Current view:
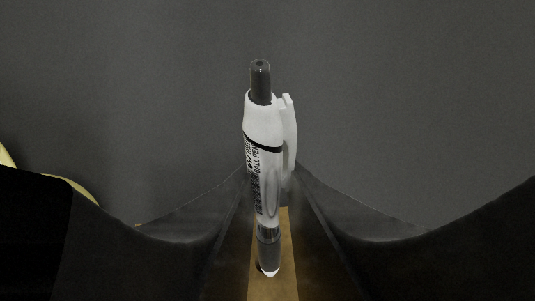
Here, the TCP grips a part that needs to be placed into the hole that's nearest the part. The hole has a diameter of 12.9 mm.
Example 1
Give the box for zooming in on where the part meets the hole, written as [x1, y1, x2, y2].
[210, 200, 310, 300]
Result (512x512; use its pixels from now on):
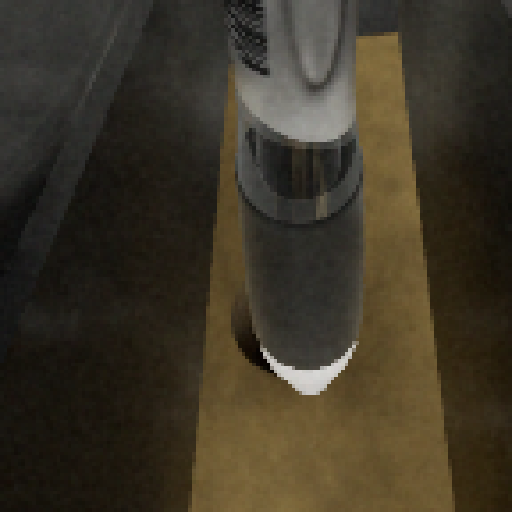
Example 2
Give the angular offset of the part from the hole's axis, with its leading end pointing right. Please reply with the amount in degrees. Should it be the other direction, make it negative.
-1
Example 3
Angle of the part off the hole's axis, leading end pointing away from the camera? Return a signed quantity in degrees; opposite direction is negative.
0
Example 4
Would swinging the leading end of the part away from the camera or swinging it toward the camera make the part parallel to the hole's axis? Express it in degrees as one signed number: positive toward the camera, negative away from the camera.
0
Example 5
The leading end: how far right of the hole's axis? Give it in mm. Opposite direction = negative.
1
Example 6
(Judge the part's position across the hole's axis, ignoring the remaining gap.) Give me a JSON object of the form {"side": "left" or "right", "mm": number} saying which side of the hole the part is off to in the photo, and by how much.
{"side": "right", "mm": 1}
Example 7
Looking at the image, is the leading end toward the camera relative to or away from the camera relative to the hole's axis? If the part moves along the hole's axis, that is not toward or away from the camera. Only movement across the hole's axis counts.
toward
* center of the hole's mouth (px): (291,315)
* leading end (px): (310,376)
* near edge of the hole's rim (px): (298,376)
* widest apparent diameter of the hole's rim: 121 px
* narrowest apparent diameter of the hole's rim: 118 px
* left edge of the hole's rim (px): (231,324)
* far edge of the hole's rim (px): (283,257)
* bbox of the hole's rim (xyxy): [231, 257, 351, 376]
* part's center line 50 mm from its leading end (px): (300,183)
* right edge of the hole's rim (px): (350,307)
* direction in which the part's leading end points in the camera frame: [0.02, 0.61, 0.79]
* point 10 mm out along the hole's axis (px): (286,281)
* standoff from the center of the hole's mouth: 0 mm
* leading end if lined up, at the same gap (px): (291,315)
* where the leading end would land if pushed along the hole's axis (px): (310,376)
